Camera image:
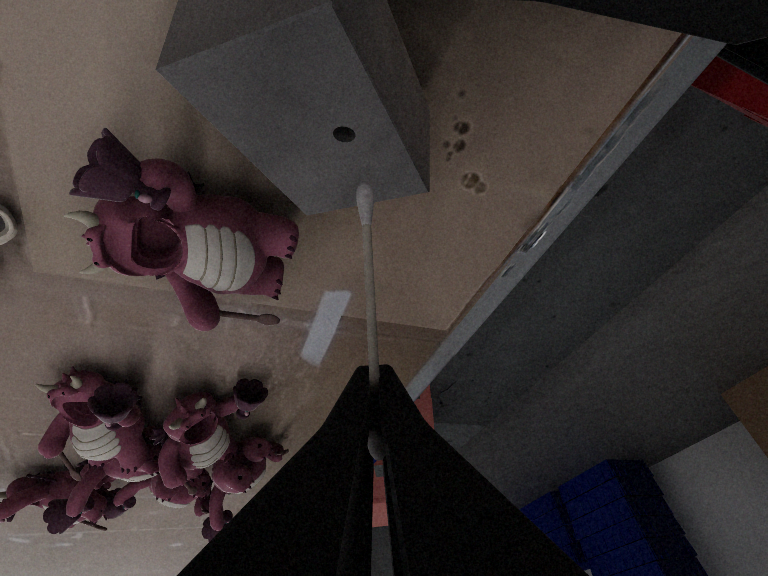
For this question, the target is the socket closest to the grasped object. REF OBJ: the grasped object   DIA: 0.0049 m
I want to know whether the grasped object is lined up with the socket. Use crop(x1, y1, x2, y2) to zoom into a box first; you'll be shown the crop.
crop(250, 70, 480, 300)
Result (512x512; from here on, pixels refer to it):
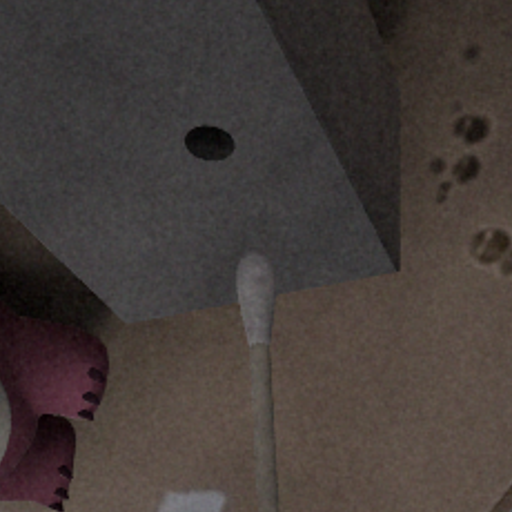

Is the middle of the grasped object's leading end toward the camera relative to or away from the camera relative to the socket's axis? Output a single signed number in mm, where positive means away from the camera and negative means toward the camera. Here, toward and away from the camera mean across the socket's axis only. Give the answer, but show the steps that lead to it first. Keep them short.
Leading end at (254, 249), socket at (209, 143)
Gap along the axis ≈ 10.2 mm
Pushed straight in, it lands at (259, 185)
Its miss has a component of 35.5 px away from the camera
Scale that way ≈ 5.34 px/mm
Offset = 35.5 / 5.34 = 6.6 mm
Answer: 6.6

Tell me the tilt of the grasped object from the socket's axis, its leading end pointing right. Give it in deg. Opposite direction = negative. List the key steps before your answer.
Leading end at (254, 249)
30 mm back along its center line: (266, 469)
If it were straight, that would be at (239, 467)
The difference has a component of 27.2 px right
At about 8.68 px/mm, that's 27.2 / 8.68 = 3.1 mm
Its tail end leans asin(3.1 / 30) = 6° that way, so its leading end points left
Answer: -6
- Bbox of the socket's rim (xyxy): [184, 125, 234, 161]
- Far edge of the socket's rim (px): (208, 161)
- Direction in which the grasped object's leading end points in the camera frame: [-0.06, -0.93, 0.35]
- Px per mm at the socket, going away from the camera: 5.6
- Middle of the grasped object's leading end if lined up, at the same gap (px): (203, 211)
